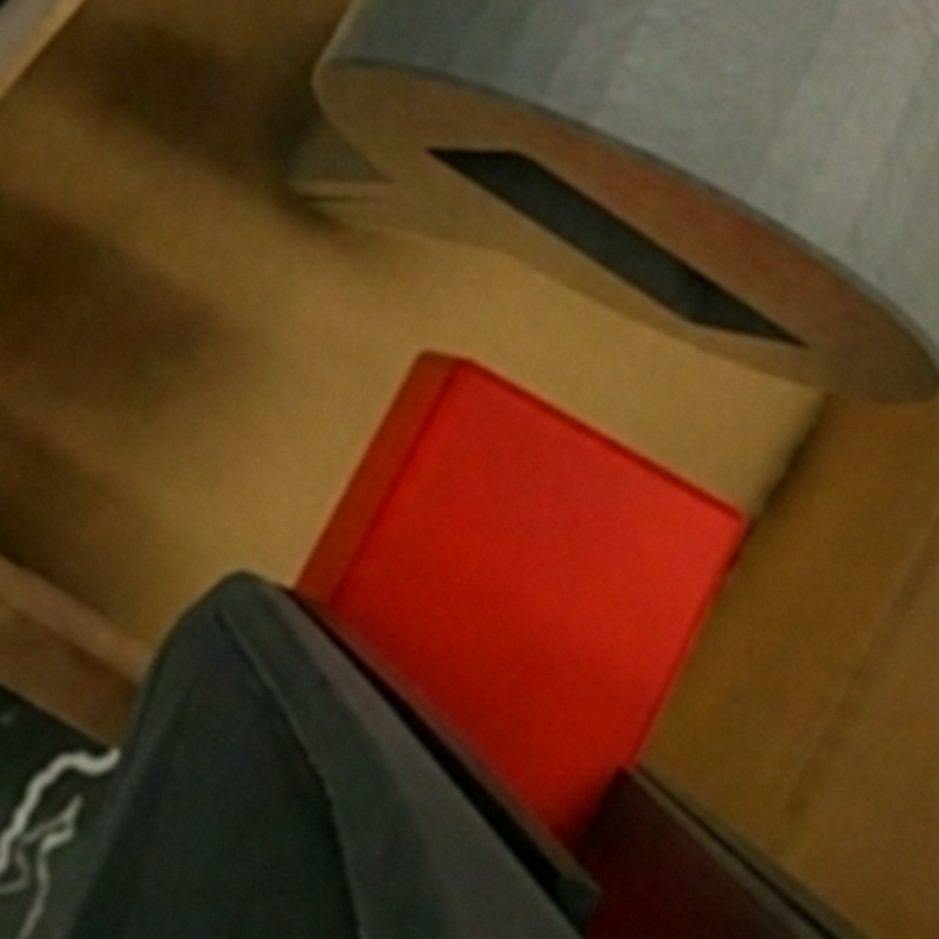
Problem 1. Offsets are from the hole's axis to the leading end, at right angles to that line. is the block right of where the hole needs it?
yes
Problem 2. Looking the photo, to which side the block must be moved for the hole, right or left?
Left
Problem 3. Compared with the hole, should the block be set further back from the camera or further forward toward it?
Further forward
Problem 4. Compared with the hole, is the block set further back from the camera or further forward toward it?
Further back
